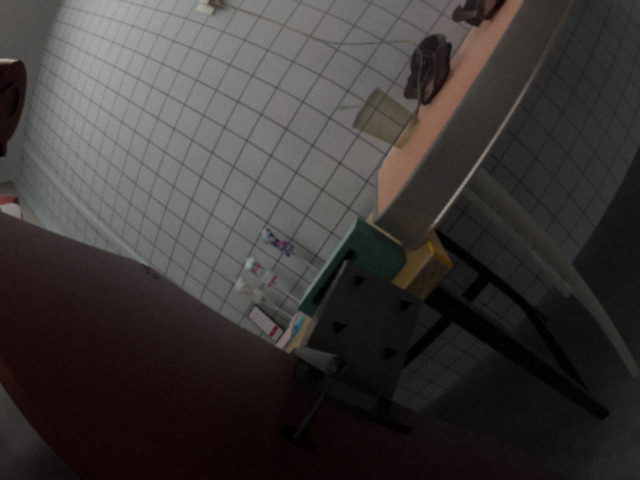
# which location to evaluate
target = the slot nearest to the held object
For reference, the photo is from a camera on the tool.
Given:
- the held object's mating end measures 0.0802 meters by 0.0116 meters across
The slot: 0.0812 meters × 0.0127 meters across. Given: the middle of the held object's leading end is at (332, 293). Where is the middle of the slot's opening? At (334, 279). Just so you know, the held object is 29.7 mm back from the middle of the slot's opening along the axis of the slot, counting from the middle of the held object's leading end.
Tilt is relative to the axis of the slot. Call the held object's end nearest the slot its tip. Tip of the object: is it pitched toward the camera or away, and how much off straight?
Away, 11°

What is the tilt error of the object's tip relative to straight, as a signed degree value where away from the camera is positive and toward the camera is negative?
+11°

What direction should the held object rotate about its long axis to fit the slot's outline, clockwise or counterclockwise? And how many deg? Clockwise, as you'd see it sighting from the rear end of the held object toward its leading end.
6 degrees clockwise
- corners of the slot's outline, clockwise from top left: (349, 248), (359, 254), (319, 307), (310, 301)
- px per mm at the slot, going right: 0.9
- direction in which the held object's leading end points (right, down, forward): [0.15, -0.14, 0.98]
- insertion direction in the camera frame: [0.20, -0.32, 0.93]
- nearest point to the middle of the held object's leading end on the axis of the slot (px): (329, 293)
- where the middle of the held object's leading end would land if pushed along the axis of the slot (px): (336, 280)
